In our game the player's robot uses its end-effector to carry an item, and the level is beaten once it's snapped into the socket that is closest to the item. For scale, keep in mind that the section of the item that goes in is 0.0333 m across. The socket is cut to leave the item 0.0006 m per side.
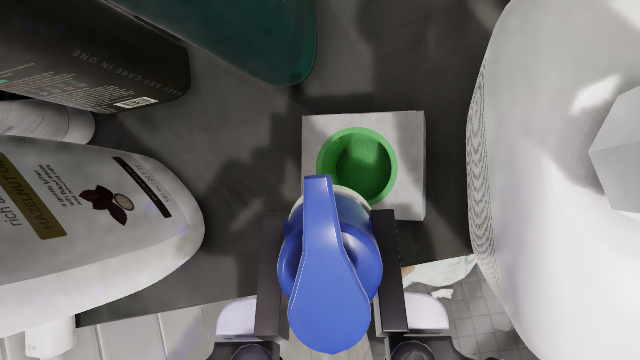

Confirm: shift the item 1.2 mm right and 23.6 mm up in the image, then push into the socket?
Not yet. Tilt the item's tail end 14.4° left and 14.4° up in the image, pivoting on its leading end. Then make that move, and slide it straight in.
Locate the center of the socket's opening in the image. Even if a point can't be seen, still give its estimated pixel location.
(355, 167)
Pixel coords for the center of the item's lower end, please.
(331, 224)
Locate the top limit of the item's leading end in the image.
(331, 183)
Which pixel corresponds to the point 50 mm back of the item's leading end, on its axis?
(331, 291)
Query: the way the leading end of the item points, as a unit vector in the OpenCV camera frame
[0.03, -0.24, 0.97]
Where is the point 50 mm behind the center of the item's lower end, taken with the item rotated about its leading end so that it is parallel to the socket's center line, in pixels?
(282, 243)
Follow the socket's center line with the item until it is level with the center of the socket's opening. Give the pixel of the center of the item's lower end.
(353, 216)
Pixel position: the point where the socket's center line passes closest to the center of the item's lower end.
(334, 163)
